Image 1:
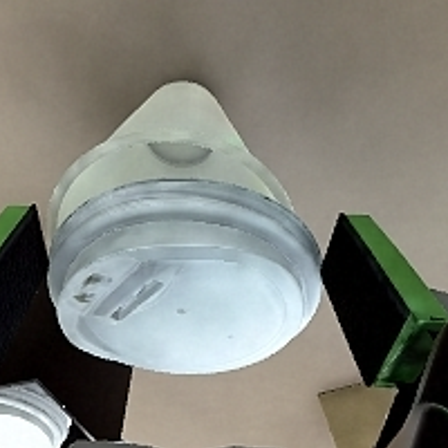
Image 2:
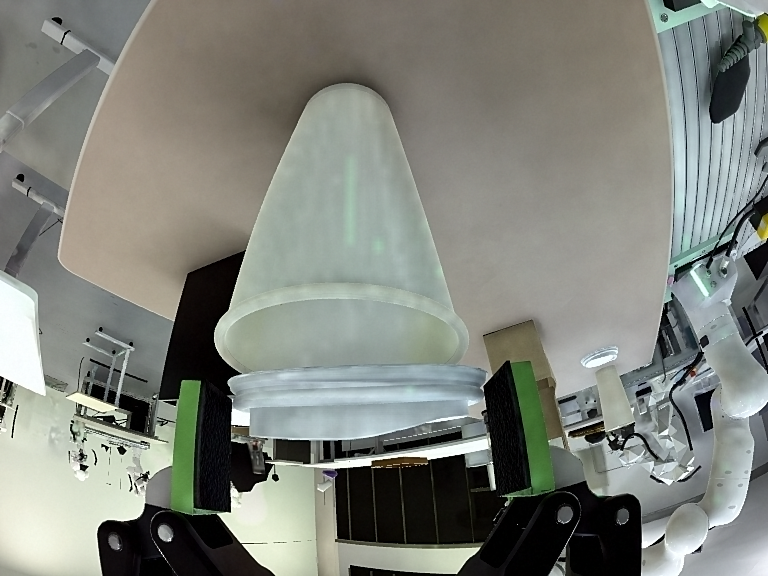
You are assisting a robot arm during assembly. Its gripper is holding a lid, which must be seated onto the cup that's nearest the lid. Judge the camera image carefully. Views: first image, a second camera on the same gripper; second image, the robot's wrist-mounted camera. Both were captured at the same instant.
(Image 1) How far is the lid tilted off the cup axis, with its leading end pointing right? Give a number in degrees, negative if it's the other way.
-1
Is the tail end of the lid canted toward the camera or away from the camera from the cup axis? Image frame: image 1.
Away
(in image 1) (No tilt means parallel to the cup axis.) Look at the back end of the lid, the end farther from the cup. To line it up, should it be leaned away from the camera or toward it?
Toward it
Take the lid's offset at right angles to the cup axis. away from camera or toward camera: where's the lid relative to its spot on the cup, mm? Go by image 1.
away from camera, 7.8 mm
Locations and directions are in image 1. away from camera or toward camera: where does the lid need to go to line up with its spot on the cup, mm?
toward camera, 7.8 mm
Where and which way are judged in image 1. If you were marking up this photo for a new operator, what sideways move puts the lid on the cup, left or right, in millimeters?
Left, 5.3 mm
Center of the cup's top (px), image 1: (169, 255)
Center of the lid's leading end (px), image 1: (182, 286)
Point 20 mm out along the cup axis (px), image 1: (165, 294)
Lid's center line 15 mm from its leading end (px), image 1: (181, 324)
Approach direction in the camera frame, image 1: [0.06, -0.54, 0.84]
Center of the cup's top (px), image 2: (342, 362)
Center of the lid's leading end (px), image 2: (358, 389)
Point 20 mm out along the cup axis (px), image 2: (343, 417)
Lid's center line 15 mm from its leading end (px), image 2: (360, 429)
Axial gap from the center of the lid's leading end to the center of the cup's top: 7.6 mm
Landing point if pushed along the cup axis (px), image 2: (357, 369)
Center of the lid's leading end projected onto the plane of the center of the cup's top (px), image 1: (183, 272)
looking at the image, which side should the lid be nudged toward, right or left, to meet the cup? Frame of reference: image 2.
left
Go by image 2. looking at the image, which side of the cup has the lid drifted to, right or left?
right
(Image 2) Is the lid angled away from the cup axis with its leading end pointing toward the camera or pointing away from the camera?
Toward
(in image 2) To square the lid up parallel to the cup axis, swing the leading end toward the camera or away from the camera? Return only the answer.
Away
